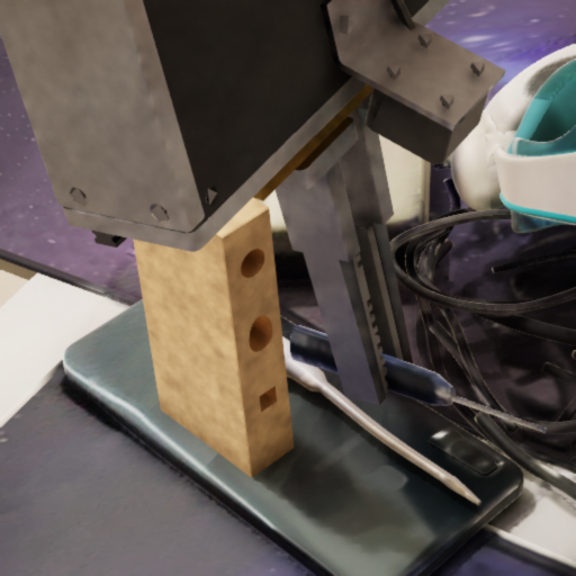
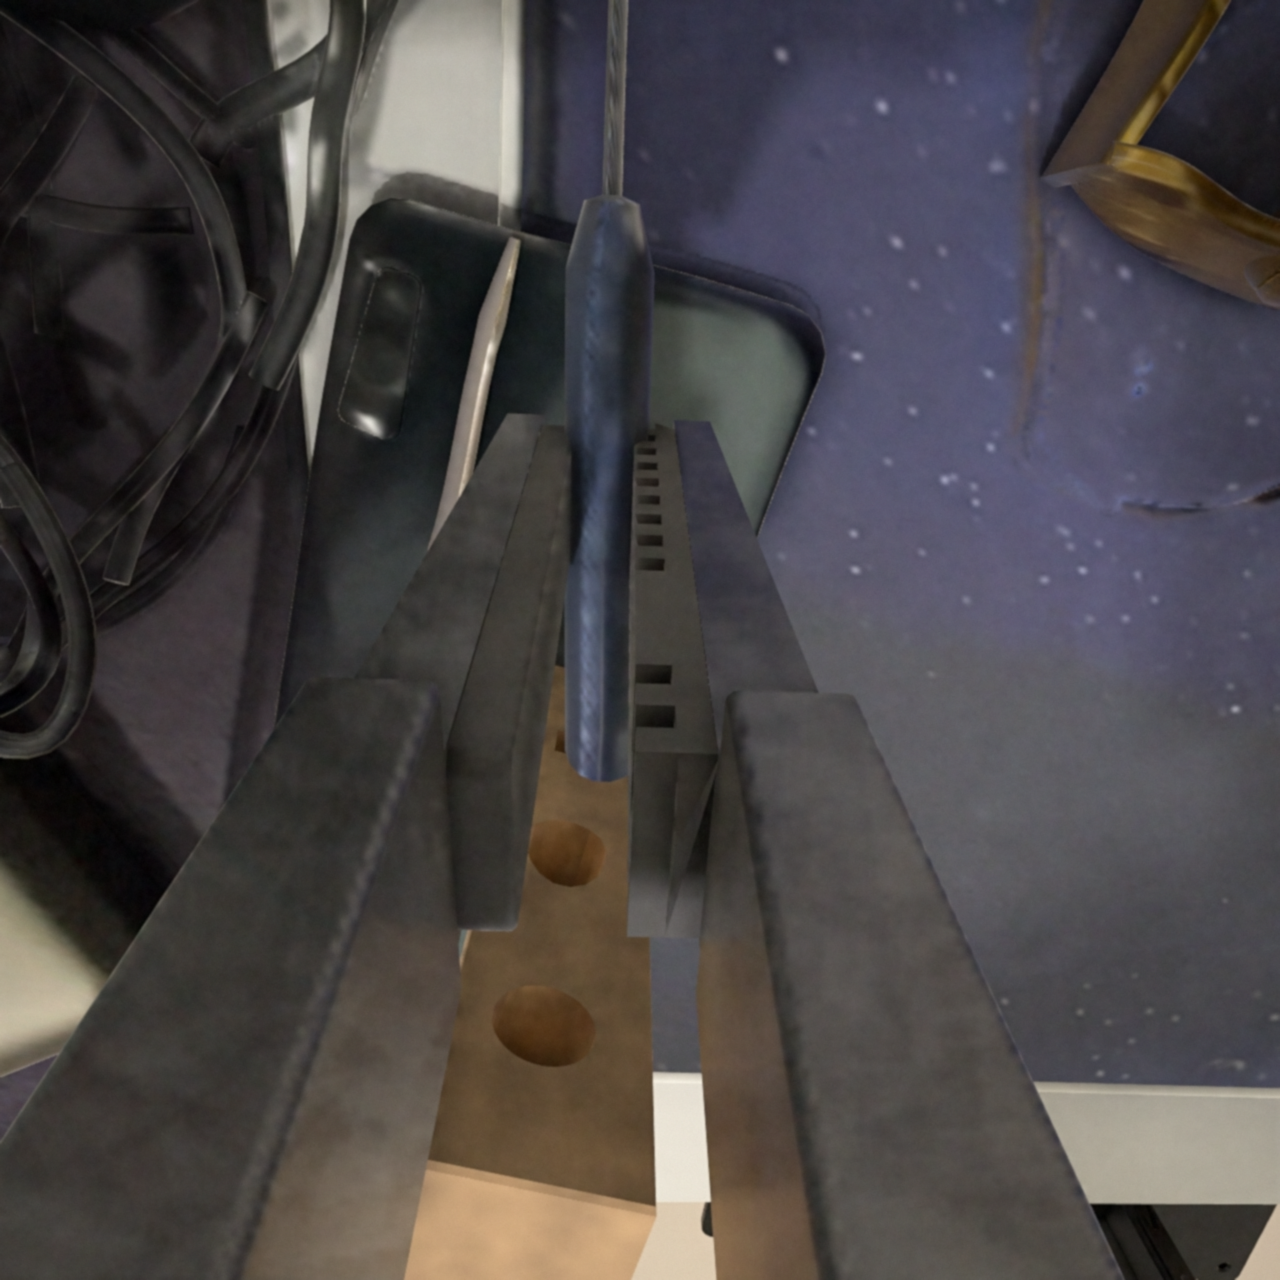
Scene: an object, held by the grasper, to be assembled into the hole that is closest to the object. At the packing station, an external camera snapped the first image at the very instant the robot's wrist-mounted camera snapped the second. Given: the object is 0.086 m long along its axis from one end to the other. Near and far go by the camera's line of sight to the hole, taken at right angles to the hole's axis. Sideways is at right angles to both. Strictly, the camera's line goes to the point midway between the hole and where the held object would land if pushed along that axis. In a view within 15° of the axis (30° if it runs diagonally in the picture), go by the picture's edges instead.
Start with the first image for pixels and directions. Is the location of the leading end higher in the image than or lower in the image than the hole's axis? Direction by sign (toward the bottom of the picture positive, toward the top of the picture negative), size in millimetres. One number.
-3.8
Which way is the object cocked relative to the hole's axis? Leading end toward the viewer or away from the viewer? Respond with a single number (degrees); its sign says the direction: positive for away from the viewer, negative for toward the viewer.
-7
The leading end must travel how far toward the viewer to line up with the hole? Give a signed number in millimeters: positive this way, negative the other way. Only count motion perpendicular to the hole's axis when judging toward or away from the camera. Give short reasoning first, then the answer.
The first image: leading end at (295, 341), hole at (260, 333)
The second image: leading end at (604, 757), hole at (565, 851)
Let g be the gap along the axis, d the offset away from the first image's camera, and s the offset downward in the first image
s ≈ -3.8 mm
In the first image it looks 10.3 mm out along the axis: 0.81 g + 0.59 d = 10.3
In the second image it looks 1.0 mm across the axis (right is positive): -0.65 d + 0.76 s = 1.0
Solving: g = 17.1 mm, d = -6.0 mm
So: -6.0
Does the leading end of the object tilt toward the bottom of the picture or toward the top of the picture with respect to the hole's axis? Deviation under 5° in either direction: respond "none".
down
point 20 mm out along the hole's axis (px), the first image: (304, 362)
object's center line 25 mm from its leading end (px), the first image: (365, 365)
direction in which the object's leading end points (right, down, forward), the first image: [-0.84, -0.27, 0.47]
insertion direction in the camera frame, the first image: [-0.68, -0.43, 0.59]
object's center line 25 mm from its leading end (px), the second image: (608, 532)
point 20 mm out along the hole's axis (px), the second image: (609, 706)
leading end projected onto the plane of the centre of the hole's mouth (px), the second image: (564, 886)
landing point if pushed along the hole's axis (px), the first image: (258, 316)
